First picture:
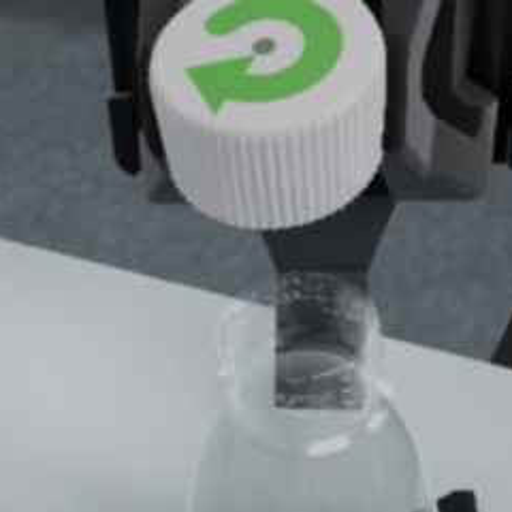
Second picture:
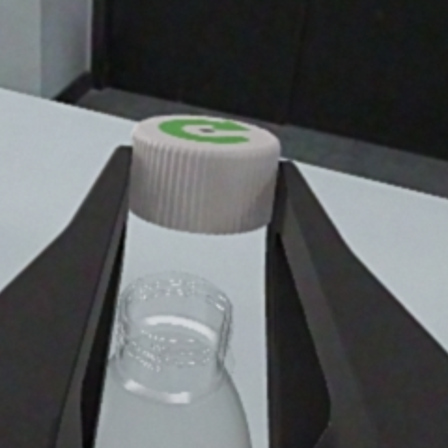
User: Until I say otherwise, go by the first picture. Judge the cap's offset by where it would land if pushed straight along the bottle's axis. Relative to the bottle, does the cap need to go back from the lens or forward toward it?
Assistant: Forward toward the lens, 5 mm.
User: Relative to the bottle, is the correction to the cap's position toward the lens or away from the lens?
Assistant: Toward the lens
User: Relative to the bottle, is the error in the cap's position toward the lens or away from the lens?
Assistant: Away from the lens
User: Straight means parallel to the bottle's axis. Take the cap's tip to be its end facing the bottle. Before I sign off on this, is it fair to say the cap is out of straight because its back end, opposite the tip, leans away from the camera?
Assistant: No
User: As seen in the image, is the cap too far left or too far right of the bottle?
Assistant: Too far left
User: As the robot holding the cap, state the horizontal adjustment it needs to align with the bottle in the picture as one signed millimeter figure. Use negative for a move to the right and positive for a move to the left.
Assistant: -2 mm
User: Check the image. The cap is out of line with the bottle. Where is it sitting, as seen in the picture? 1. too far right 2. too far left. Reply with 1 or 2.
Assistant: 2
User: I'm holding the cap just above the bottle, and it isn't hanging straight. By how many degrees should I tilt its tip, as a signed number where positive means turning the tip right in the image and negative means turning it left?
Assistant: -2°
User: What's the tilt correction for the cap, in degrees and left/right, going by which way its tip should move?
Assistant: 2° left
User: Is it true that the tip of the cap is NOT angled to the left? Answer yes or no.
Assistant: yes
